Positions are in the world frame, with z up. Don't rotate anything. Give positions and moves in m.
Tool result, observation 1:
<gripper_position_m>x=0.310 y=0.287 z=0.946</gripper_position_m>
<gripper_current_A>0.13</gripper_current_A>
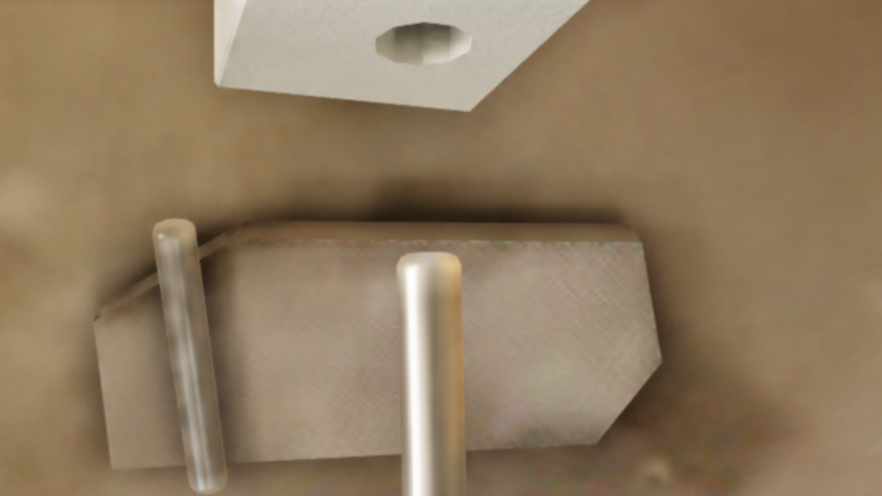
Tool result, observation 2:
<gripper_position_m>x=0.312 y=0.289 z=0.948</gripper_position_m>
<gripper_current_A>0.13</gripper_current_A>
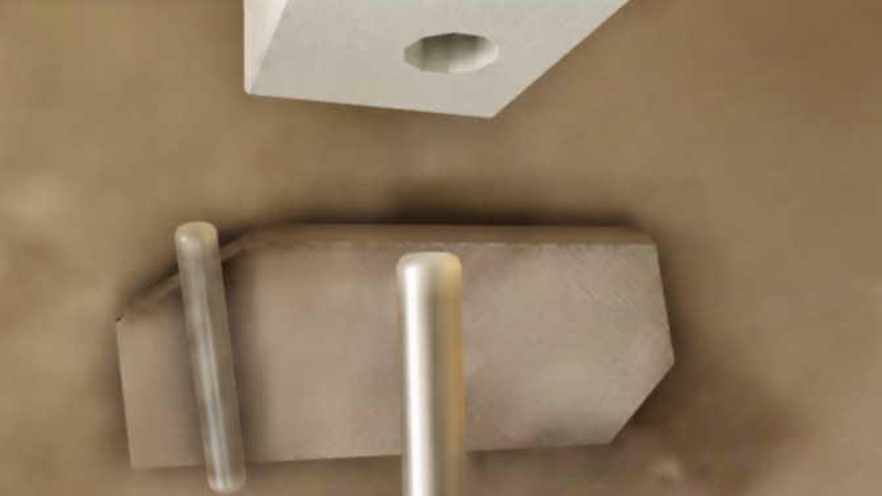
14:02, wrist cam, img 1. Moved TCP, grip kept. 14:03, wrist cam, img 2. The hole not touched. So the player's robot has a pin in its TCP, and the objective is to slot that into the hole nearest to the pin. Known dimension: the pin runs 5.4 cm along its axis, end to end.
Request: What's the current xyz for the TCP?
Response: x=0.312 y=0.289 z=0.948

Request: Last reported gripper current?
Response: 0.13 A
